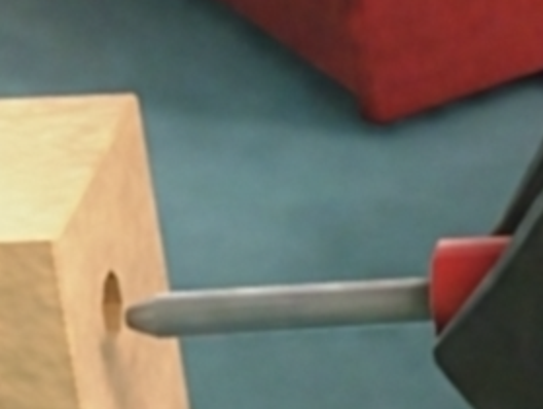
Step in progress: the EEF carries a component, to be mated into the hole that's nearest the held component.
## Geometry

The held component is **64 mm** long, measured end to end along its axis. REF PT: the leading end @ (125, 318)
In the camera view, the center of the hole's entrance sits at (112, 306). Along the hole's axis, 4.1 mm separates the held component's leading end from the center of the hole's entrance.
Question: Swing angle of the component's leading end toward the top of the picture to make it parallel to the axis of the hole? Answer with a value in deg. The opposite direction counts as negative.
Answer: 1.5
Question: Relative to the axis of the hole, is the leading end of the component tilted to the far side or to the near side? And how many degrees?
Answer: 3.0° to the near side
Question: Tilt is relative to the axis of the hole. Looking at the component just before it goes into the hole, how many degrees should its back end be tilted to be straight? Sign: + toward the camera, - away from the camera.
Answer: +3.0°
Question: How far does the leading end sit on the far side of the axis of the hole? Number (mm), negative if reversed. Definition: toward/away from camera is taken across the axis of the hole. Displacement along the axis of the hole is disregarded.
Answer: -8.4
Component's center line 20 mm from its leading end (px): (290, 309)
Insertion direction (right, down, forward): [-0.95, 0.02, 0.31]
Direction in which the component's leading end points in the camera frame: [-0.96, 0.05, 0.26]
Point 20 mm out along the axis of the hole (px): (272, 301)
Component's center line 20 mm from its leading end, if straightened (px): (288, 313)
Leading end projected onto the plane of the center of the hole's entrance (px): (92, 319)
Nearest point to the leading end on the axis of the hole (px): (145, 305)
